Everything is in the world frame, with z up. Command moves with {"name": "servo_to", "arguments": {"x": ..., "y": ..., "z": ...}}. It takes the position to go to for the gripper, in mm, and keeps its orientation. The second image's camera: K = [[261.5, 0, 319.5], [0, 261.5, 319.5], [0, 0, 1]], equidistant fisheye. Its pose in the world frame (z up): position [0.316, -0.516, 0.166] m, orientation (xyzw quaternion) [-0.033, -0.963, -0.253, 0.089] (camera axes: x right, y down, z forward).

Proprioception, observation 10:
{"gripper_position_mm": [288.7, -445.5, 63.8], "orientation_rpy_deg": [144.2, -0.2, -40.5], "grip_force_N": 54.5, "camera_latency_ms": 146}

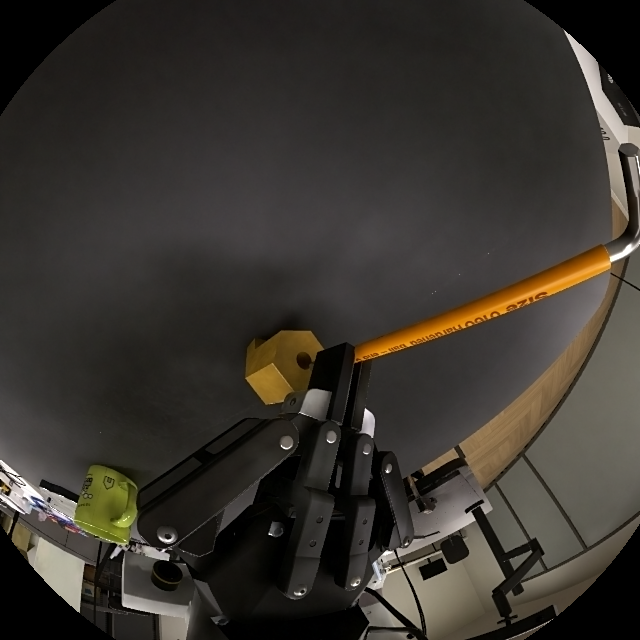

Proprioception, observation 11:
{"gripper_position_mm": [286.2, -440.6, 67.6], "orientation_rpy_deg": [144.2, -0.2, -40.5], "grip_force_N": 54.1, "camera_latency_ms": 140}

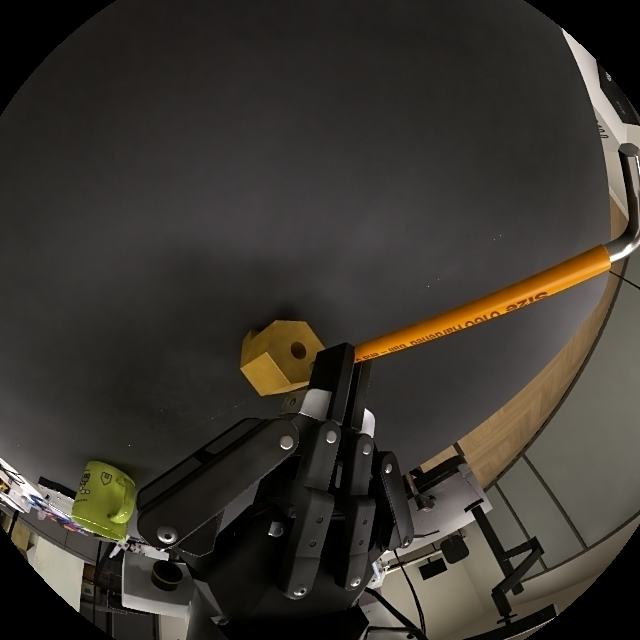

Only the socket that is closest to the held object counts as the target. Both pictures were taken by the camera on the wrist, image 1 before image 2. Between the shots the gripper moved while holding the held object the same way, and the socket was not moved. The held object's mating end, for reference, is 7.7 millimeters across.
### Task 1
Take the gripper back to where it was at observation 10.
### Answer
{"name": "servo_to", "arguments": {"x": 288.7, "y": -445.5, "z": 63.8}}

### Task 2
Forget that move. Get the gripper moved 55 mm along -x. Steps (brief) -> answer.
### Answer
Now at [286.2, -440.6, 67.6]
Move by [-55.0, 0.0, 0.0]
x: 286.2 - 55.0 = 231.2
y: -440.6 + 0.0 = -440.6
z: 67.6 + 0.0 = 67.6
So: {"name": "servo_to", "arguments": {"x": 231.2, "y": -440.6, "z": 67.6}}
